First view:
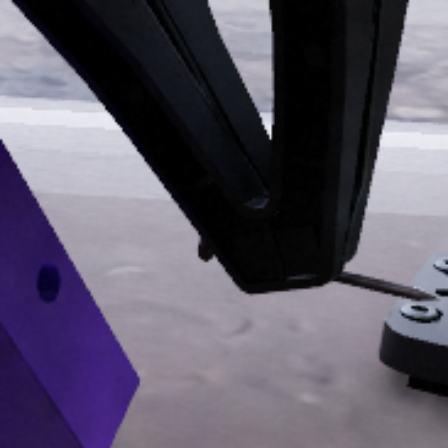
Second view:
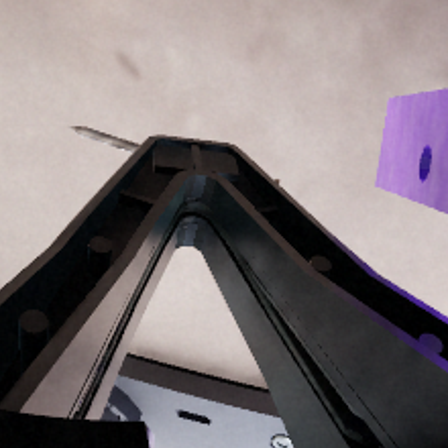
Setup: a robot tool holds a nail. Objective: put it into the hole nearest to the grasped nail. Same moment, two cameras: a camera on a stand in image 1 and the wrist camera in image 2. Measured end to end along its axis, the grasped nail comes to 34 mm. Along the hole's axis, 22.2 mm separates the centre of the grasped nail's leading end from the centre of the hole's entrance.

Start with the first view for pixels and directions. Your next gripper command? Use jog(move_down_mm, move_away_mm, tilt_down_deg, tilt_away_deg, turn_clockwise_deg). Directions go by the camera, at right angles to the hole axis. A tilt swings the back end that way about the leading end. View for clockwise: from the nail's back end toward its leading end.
jog(6.1, -4.9, -10, 2, 0)
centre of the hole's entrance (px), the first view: (48, 282)
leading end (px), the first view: (205, 245)
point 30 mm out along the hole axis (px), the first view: (239, 292)
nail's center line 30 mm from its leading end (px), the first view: (410, 292)
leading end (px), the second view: (276, 192)
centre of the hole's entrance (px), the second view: (425, 163)
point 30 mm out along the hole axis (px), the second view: (232, 133)
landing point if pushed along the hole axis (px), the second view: (417, 213)
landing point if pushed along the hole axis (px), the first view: (69, 241)
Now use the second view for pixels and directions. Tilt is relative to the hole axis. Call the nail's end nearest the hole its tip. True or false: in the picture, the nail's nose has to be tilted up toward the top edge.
True
